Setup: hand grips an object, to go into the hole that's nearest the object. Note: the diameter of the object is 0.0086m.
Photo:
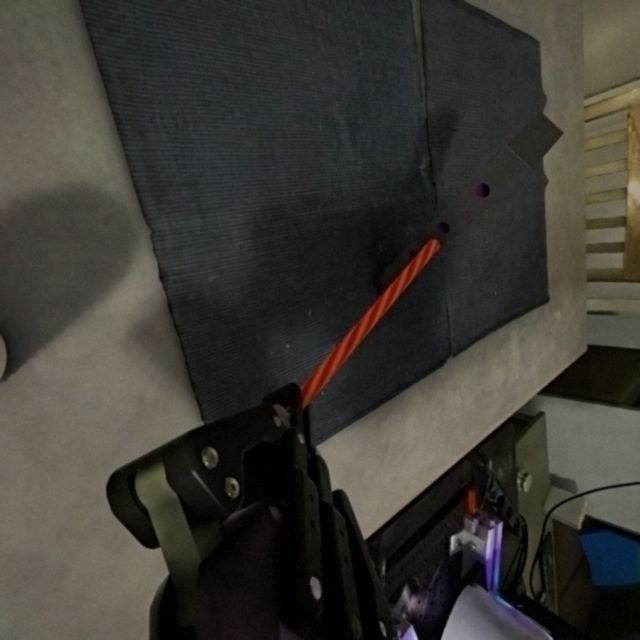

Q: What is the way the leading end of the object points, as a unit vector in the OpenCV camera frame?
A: [0.61, -0.63, 0.48]
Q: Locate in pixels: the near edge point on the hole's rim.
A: (447, 223)
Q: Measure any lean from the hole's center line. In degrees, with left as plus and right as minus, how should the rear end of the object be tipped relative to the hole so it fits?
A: +2°
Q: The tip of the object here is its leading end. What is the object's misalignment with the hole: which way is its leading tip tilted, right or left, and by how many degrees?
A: Left, 2 degrees
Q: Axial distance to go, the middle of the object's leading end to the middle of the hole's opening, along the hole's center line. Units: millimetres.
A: 24 mm
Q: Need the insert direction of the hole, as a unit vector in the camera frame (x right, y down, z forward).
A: [0.64, -0.63, 0.44]
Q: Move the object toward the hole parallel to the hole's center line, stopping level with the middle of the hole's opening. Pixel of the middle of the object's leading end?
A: (449, 227)
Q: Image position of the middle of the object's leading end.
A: (434, 244)
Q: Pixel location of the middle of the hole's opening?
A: (443, 227)
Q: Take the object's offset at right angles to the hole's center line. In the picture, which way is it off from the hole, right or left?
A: right
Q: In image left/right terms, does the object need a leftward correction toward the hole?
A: Yes
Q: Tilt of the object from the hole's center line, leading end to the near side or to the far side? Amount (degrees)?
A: far side, 3 degrees
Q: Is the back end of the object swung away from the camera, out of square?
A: No
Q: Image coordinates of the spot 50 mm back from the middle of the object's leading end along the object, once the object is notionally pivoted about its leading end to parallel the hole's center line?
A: (398, 283)
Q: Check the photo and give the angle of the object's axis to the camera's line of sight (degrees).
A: 40 degrees
